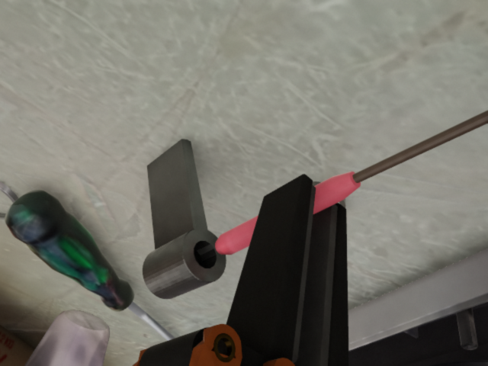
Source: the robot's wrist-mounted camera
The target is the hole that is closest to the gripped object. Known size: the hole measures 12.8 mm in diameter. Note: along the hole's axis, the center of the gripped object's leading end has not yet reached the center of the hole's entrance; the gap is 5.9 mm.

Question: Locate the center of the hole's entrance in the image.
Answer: [205, 254]

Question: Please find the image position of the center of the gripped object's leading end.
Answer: [220, 247]

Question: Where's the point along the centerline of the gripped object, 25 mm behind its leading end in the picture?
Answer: [260, 228]

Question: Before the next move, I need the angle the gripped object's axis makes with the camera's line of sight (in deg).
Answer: 45

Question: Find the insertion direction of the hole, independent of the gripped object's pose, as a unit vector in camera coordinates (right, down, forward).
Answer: [-0.67, 0.39, 0.62]

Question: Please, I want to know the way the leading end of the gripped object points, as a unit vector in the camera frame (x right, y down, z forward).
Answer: [-0.68, 0.40, 0.62]

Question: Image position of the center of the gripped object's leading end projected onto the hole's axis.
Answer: [213, 250]

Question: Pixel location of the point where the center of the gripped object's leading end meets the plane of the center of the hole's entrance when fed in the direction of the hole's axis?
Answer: [212, 251]

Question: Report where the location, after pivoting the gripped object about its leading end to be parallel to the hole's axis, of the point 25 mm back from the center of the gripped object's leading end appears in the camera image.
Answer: [260, 228]

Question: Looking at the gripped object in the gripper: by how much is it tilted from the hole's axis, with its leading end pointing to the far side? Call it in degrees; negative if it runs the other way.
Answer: 0

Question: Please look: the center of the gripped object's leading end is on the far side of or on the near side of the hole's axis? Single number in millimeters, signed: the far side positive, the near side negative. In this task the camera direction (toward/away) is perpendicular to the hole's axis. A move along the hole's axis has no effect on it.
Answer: 5

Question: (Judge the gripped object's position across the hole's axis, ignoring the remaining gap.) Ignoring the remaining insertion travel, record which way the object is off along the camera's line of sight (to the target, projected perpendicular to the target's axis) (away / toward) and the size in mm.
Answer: Away, 5 mm
